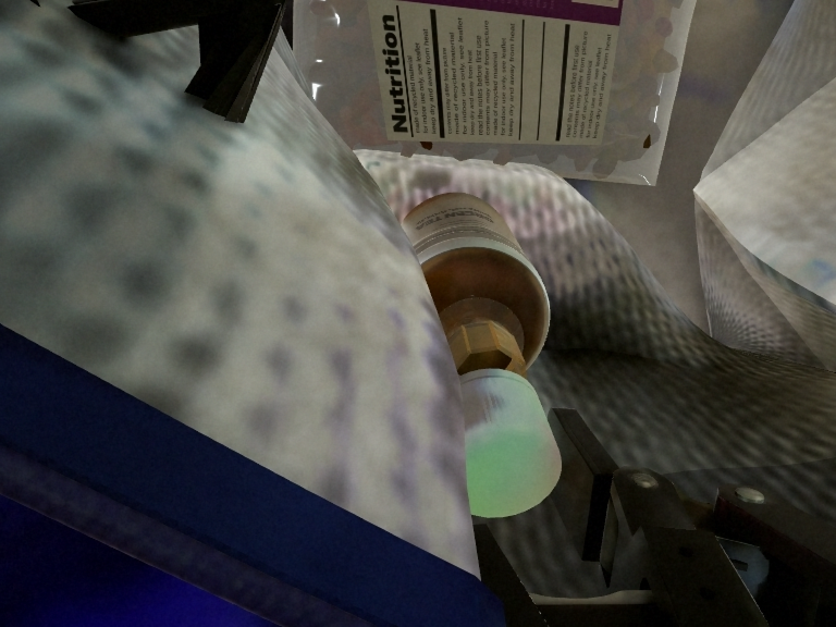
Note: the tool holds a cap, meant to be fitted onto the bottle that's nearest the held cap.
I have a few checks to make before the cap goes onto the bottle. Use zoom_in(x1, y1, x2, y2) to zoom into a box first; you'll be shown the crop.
zoom_in(350, 240, 610, 500)
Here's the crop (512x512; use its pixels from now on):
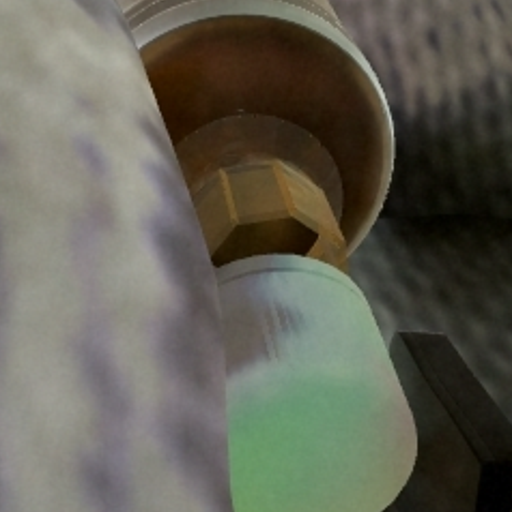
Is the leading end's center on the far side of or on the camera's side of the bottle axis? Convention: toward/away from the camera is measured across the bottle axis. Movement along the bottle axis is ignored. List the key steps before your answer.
Leading end at [264, 341], bottle at [272, 281]
Gap along the axis ≈ 23.2 mm
Pushed straight on, it lands at [247, 268]
Its miss has a component of 18.6 px towards the camera
Scale that way ≈ 5.7 px/mm
Offset = 18.6 / 5.7 = 3.3 mm
Answer: camera's side
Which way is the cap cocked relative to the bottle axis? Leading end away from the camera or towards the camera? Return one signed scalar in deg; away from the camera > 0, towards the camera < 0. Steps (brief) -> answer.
If it were straight, the cap would be seen about 30° from end-on
It's seen about 42° from end-on
Its rear end leans 42 - 30 = 12° away from the camera, so its leading end points towards the camera
Answer: -12
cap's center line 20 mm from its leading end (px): [285, 445]
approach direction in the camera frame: [-0.02, -0.34, 0.94]
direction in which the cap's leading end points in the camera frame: [-0.04, -0.53, 0.85]
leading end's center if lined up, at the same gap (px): [292, 355]
